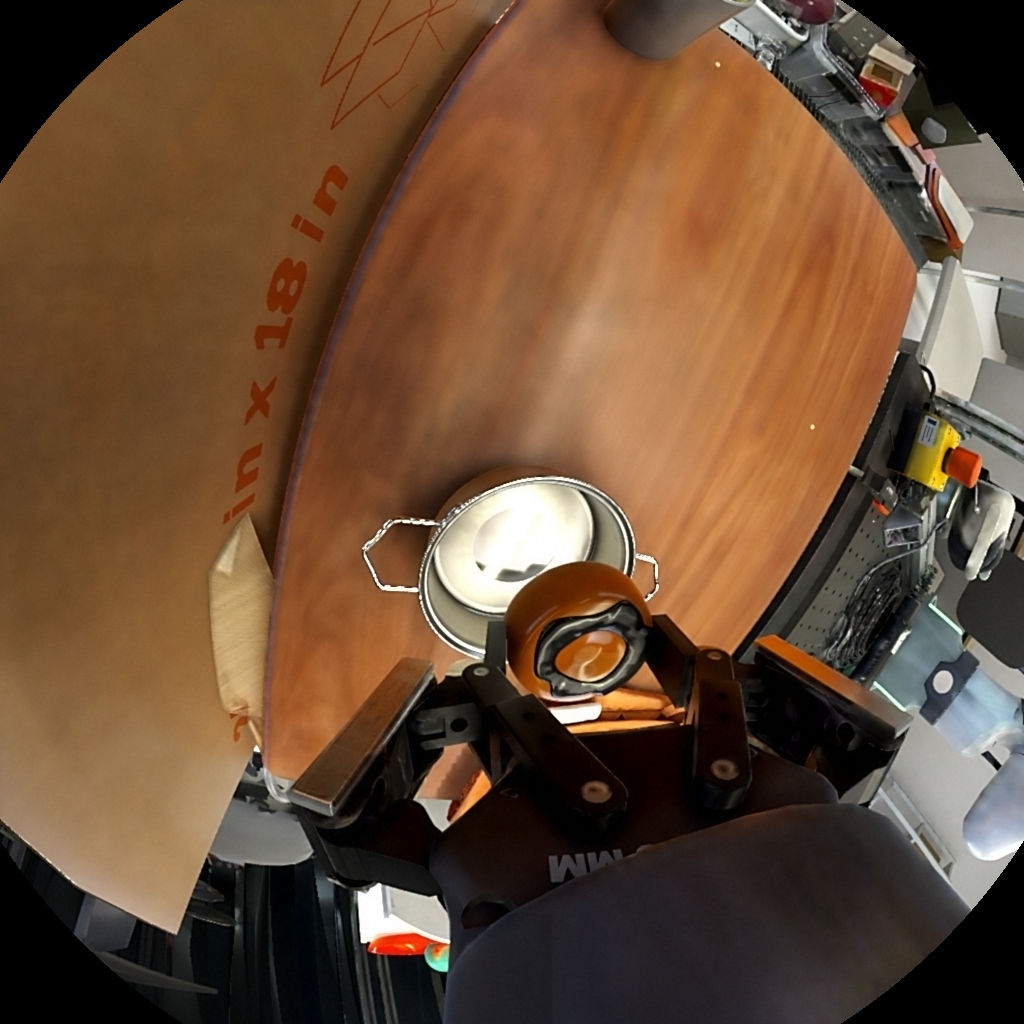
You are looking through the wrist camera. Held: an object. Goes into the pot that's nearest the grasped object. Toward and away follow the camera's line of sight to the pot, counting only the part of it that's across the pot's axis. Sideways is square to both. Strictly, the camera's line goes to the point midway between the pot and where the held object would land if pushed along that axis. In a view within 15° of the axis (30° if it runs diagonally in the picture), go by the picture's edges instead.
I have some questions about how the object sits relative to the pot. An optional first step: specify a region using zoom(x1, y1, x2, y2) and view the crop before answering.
zoom(300, 440, 690, 830)
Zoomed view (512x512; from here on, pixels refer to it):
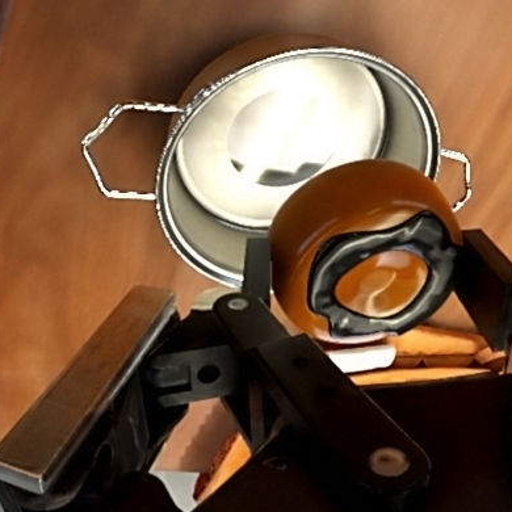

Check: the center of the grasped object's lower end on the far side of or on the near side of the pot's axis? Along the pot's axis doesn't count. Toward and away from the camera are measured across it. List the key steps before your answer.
Leading end at [354, 232], pot at [306, 188]
Gap along the axis ≈ 15.7 mm
Pushed straight in, it lands at [339, 203]
Its miss has a component of 28.4 px to the far side
Scale that way ≈ 2.22 px/mm
Offset = 28.4 / 2.22 = 12.8 mm
=> Far side

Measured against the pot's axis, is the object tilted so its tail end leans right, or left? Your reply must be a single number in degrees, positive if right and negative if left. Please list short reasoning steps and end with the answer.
Leading end at [354, 232]
20 mm back along its center line: [373, 273]
If it were straight, that would be at [375, 275]
The difference has a component of 1.3 px left
At about 3.39 px/mm, that's 1.3 / 3.39 = 0.4 mm
Its tail end leans asin(0.4 / 20) = 1° that way, so its leading end points right
=> -1

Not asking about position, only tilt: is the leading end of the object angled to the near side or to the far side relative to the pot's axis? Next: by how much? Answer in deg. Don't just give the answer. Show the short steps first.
If it were straight, the object would be seen about 46° from end-on
It's seen about 43° from end-on
Its tail end leans 46 - 43 = 3° to the near side, so its leading end points to the far side
=> 3° to the far side
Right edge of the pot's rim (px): [434, 124]
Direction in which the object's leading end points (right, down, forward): [-0.18, -0.40, 0.90]
